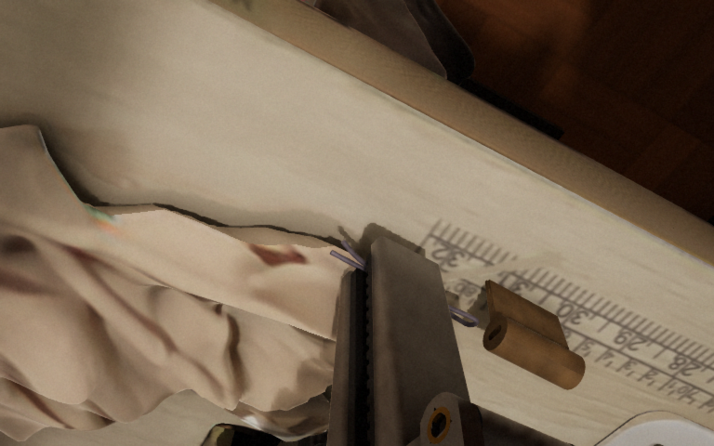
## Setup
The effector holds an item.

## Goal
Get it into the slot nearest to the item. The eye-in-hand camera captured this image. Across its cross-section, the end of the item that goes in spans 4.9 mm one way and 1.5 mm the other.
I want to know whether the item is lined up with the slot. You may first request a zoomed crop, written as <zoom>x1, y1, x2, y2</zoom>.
<zoom>430, 270, 530, 370</zoom>
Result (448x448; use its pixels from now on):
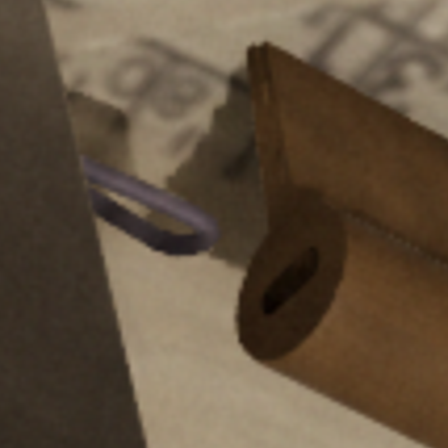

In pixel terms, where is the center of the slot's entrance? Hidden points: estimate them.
(290, 281)

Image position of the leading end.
(211, 245)

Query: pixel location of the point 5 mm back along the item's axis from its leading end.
(151, 214)

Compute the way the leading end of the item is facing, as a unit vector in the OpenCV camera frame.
[0.85, 0.46, 0.24]

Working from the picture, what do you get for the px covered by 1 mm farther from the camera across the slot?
7.9

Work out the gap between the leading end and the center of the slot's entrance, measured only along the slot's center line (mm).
5.4

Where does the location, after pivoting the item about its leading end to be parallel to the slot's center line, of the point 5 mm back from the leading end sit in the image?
(151, 214)

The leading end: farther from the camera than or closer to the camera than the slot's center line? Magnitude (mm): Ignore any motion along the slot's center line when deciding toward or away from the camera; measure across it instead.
1.8 mm farther

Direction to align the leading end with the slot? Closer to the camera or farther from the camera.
Closer

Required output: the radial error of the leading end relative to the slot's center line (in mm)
1.9
